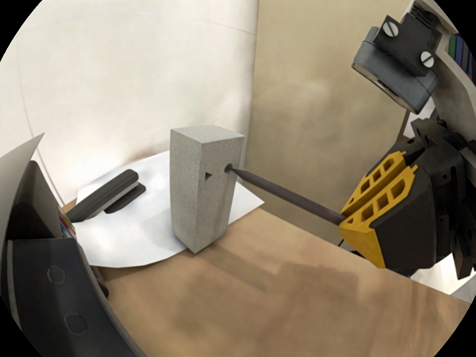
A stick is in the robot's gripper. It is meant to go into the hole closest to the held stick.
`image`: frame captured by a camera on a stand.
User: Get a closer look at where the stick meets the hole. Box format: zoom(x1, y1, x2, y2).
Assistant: zoom(180, 130, 280, 230)
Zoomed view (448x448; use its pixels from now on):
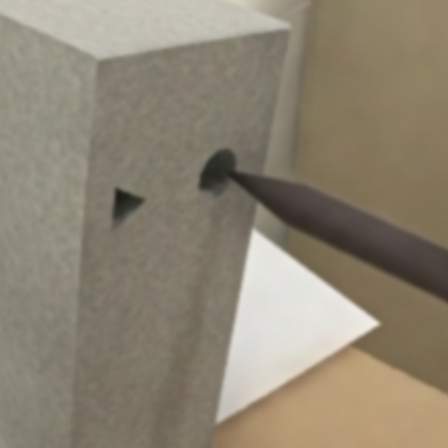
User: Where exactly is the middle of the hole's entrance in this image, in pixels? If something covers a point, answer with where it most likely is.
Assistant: (217, 174)
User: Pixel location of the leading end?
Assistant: (227, 172)
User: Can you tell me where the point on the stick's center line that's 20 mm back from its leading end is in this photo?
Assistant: (324, 217)
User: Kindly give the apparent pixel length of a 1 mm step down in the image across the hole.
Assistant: 5.7
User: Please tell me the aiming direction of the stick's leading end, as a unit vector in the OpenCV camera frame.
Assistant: [-0.84, -0.41, 0.37]
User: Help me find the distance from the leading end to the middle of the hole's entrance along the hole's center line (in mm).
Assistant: 0.2
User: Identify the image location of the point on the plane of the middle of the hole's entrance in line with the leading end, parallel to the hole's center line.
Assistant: (226, 171)
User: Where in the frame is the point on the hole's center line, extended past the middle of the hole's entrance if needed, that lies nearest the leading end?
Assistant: (218, 174)
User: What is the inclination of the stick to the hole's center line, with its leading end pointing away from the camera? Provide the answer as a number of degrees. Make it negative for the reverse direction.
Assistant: -8.4
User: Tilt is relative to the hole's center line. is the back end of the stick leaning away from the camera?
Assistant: yes
